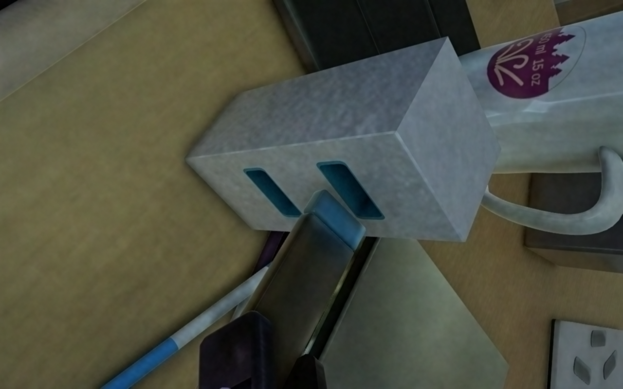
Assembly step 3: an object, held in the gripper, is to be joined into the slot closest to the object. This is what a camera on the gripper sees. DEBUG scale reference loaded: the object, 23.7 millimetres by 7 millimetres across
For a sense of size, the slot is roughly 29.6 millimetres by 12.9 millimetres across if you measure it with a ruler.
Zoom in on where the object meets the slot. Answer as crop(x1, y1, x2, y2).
crop(210, 60, 500, 350)
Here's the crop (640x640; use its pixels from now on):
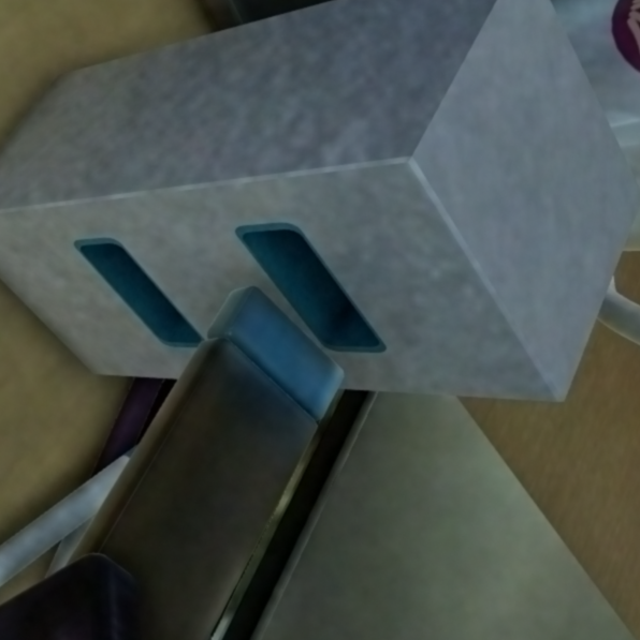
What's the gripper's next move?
Roll the object 11 degrees clockwise, as seen from its tail end. Then slide it straight in.
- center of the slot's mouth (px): [312, 291]
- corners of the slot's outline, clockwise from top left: [237, 233], [296, 228], [383, 347], [325, 345]
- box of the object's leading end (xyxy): [230, 280, 350, 375]
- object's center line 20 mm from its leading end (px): [235, 428]
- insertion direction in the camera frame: [0.46, -0.75, 0.47]
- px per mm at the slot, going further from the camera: 3.0
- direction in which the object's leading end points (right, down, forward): [0.46, -0.76, 0.47]
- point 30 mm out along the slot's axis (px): [230, 436]
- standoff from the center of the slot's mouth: 9 mm
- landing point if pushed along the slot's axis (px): [312, 291]
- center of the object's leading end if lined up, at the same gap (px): [290, 330]
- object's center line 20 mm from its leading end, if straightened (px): [235, 428]
